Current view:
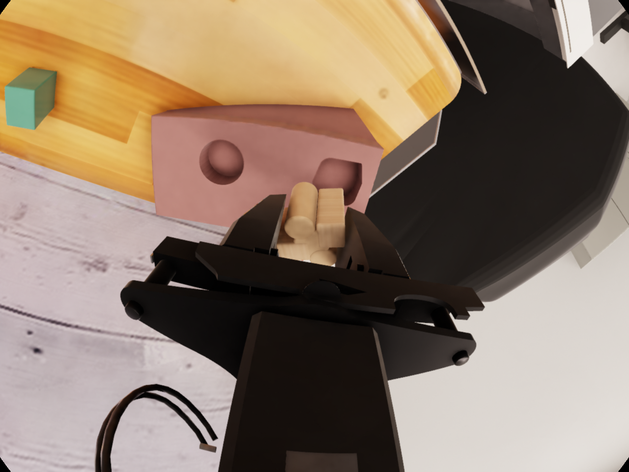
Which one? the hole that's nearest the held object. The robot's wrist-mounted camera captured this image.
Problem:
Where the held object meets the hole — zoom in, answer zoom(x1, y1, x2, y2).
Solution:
zoom(230, 120, 410, 300)
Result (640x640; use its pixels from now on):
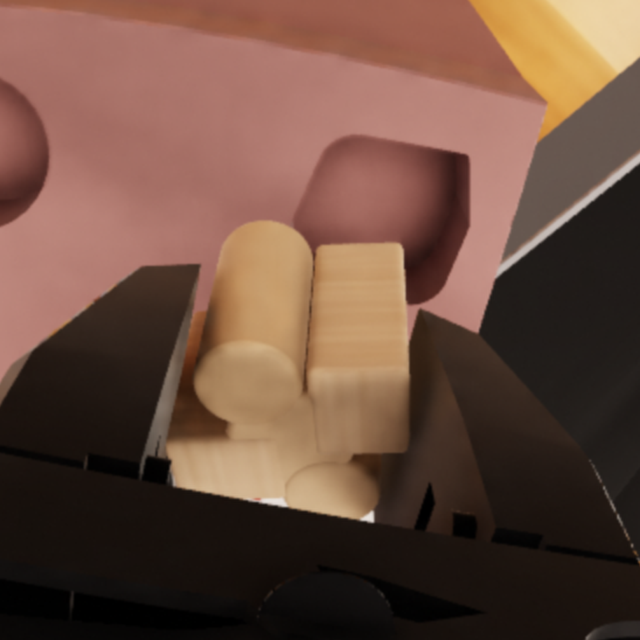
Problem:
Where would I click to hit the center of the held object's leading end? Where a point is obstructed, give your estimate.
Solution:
(299, 308)
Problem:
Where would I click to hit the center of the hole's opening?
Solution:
(381, 220)
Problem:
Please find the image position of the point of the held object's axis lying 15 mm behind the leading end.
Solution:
(292, 379)
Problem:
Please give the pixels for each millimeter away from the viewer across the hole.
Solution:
5.6
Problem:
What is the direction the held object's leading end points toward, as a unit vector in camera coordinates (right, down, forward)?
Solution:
[0.06, -0.67, 0.74]
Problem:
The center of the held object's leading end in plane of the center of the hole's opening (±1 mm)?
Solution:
no
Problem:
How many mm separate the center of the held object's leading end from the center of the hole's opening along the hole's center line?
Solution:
31.2 mm
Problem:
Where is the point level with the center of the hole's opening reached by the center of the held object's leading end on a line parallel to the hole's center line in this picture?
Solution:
(300, 225)
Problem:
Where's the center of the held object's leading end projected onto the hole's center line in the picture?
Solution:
(397, 302)
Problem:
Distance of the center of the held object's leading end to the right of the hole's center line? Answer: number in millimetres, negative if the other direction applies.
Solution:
-13.3
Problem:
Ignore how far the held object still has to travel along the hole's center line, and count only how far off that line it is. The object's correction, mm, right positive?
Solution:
13.3 mm
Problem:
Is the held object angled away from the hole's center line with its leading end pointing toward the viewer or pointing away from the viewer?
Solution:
toward
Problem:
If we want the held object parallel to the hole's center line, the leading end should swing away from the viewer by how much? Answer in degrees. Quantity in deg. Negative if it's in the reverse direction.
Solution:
10
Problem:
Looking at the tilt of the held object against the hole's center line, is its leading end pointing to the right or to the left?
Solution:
right
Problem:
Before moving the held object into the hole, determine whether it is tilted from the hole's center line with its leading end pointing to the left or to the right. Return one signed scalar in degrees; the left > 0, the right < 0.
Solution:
-4
